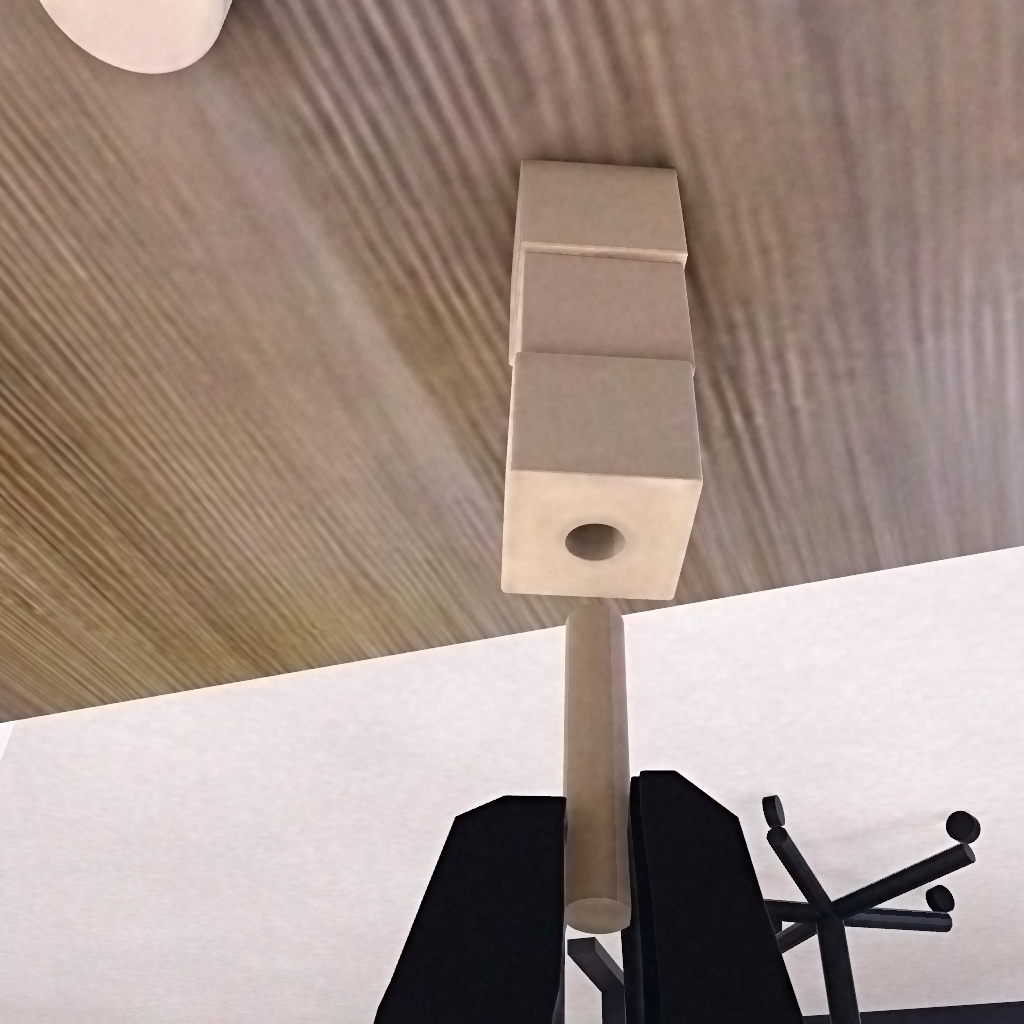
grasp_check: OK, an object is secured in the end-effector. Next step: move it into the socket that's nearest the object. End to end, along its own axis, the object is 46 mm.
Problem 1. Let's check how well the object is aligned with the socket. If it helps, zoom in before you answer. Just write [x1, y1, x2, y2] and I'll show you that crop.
[340, 390, 760, 810]
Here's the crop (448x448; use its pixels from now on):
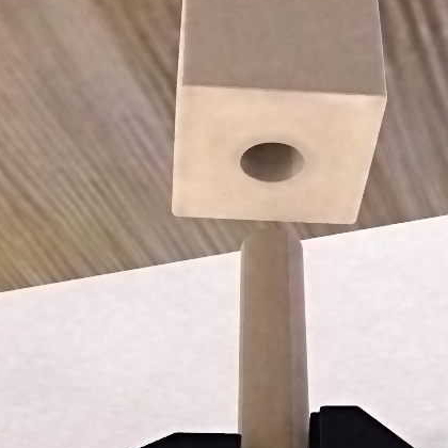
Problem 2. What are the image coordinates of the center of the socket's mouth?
(272,163)
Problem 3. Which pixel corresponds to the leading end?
(271,247)
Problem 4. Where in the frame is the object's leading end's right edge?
(303,247)
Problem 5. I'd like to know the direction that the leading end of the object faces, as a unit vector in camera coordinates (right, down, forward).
[0.05, -0.66, 0.75]
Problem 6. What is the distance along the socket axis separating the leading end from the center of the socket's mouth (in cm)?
1.52 cm
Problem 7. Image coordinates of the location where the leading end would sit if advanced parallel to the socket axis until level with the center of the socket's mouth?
(269,162)
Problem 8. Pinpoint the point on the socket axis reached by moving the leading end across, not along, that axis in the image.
(274,249)
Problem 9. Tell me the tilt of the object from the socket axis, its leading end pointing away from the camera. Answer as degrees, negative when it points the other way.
9
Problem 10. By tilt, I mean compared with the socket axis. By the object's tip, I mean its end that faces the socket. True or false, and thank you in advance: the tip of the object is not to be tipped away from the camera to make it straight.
True
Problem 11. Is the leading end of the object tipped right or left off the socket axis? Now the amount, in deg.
Right, 1°
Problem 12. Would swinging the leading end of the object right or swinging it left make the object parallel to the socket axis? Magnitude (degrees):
Left, 1°
